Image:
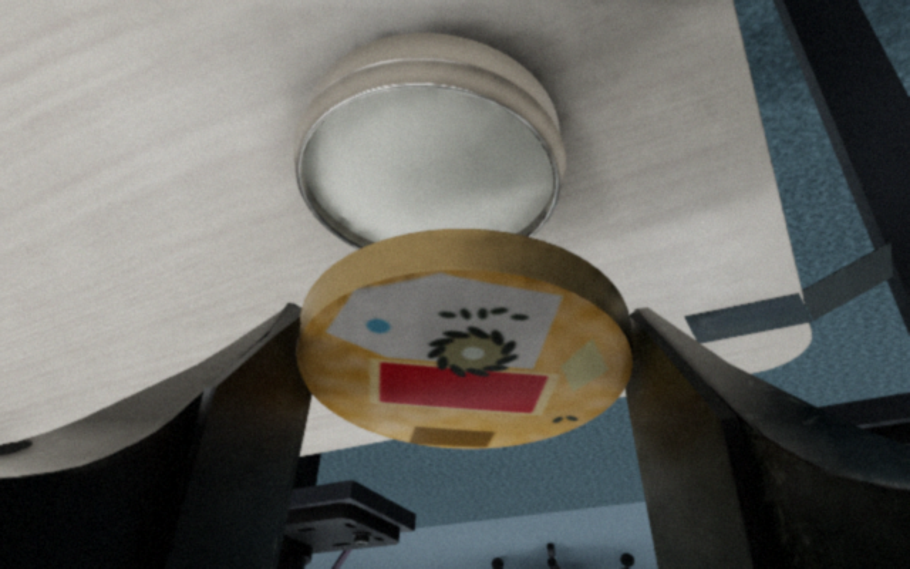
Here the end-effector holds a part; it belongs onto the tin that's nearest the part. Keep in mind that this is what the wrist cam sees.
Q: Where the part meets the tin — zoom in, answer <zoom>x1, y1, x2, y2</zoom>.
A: <zoom>170, 0, 710, 540</zoom>
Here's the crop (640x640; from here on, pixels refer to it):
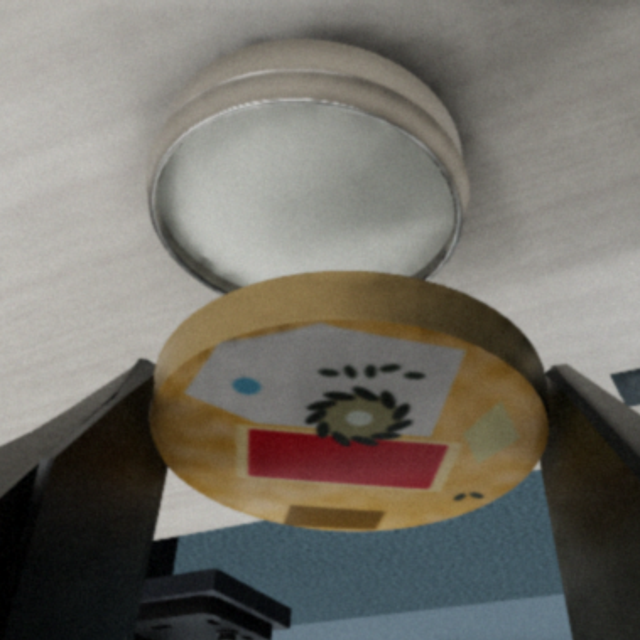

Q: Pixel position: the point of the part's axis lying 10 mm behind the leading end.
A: (347, 449)

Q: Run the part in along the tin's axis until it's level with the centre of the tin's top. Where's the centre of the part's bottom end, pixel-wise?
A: (355, 228)

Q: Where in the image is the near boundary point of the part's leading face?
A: (363, 269)

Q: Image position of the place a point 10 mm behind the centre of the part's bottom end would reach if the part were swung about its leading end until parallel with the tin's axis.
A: (347, 451)

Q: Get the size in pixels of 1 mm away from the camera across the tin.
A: 3.2

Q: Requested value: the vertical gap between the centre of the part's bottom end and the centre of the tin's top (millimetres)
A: 42.9

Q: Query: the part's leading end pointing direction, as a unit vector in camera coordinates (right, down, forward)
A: [0.03, -0.78, 0.63]

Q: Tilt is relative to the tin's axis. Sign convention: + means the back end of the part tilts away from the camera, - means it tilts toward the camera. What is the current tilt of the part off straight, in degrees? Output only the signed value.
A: -4

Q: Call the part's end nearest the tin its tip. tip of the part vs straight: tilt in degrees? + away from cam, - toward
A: +4°

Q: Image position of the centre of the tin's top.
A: (305, 225)
